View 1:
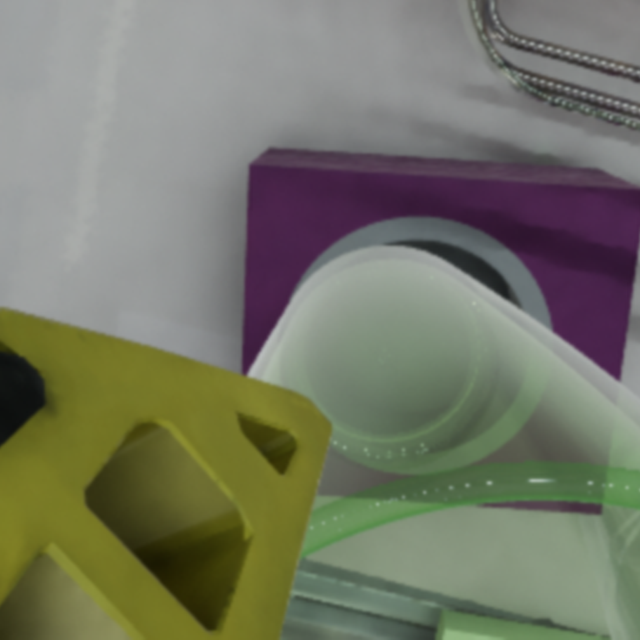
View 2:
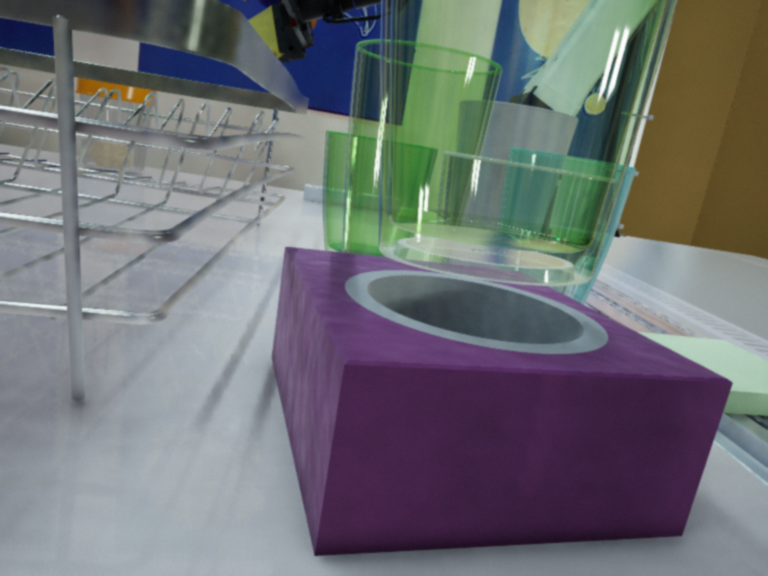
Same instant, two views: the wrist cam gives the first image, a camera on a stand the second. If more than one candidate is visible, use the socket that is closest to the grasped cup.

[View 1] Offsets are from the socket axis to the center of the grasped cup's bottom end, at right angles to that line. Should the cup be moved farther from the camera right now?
Yes
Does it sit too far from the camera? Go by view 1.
No.
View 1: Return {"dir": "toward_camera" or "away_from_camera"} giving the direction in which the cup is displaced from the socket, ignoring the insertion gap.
{"dir": "toward_camera"}
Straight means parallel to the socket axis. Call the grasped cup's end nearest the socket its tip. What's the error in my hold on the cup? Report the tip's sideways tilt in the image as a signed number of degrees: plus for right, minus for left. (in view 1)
-3°
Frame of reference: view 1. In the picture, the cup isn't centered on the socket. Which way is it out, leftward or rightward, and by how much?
Leftward, 8.4 mm
